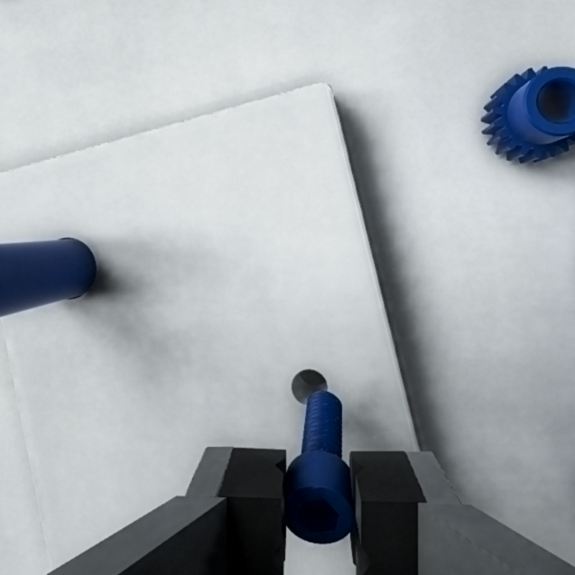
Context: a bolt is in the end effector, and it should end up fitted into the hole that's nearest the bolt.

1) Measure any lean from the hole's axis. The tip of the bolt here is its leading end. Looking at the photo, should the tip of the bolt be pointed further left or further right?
It should be pointed further right.

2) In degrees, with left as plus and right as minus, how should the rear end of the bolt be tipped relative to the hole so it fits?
+4°

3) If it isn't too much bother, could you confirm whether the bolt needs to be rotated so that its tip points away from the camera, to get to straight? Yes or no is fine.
Yes

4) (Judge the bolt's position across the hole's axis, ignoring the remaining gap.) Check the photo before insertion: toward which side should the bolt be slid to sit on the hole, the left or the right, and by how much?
The left, 4 mm

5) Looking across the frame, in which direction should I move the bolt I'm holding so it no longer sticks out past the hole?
To the left.

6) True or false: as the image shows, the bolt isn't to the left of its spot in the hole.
True
